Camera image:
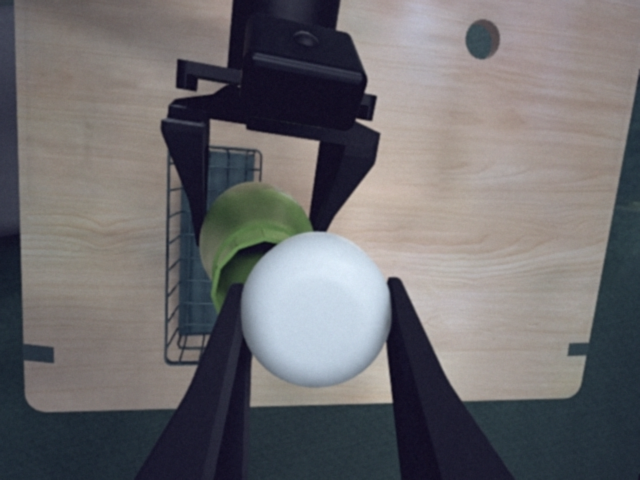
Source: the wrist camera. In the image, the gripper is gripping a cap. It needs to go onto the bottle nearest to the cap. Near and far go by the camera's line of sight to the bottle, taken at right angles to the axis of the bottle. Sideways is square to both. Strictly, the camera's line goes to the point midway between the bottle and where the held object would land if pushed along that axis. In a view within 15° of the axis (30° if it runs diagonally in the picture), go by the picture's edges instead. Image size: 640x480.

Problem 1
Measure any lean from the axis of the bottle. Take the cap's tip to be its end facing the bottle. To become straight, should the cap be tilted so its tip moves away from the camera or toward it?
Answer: It should be tilted so its tip moves toward the camera.

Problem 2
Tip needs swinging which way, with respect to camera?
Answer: Toward the camera.

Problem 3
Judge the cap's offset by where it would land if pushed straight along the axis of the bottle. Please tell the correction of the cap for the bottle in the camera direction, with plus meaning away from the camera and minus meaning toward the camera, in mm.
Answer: -5.8 mm

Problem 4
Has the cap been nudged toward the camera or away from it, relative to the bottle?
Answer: Away from it

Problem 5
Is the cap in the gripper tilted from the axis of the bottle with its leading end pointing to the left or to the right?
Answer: Right
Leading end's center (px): (316,296)
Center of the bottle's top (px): (267,291)
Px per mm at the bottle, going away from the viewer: 2.8
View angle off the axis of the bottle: 16.6°
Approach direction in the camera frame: [-0.18, -0.16, 0.97]
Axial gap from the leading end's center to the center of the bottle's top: 0.0089 m
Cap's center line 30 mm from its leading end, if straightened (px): (336,330)
